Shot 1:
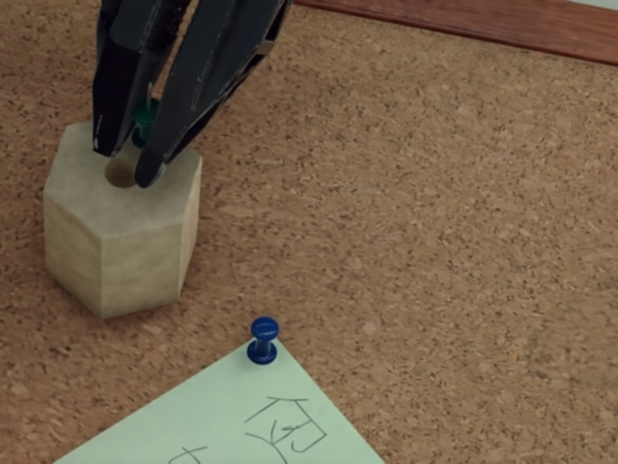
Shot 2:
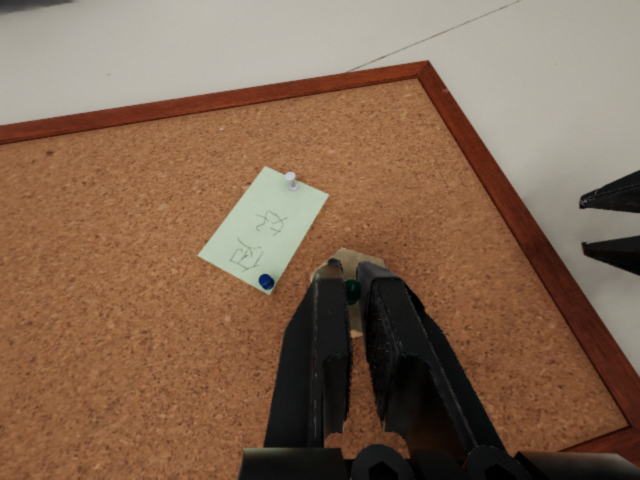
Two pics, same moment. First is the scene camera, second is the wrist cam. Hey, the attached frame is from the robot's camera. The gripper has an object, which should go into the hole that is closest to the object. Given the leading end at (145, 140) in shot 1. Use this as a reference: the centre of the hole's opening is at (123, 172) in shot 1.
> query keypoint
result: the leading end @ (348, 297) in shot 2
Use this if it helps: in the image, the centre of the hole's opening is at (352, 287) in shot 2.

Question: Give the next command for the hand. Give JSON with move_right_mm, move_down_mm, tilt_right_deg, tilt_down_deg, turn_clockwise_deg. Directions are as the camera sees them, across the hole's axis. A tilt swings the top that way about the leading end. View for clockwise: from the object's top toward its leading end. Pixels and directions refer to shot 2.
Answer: {"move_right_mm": 3.0, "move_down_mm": -5.6, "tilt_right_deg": 2, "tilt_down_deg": 1, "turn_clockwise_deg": 0}
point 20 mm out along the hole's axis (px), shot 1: (124, 123)
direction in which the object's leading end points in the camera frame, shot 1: [-0.11, 0.52, 0.85]
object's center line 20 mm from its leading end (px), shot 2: (354, 284)
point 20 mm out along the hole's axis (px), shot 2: (360, 275)
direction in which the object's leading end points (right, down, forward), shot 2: [0.02, 0.41, 0.91]
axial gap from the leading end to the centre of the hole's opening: 8.2 mm
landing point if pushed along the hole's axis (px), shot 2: (346, 300)
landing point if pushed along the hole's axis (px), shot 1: (145, 160)
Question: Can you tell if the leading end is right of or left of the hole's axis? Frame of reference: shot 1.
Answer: right
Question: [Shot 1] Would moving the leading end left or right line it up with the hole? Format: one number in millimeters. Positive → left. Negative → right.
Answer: 5.1
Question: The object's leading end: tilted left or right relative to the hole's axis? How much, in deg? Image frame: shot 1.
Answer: left, 1°
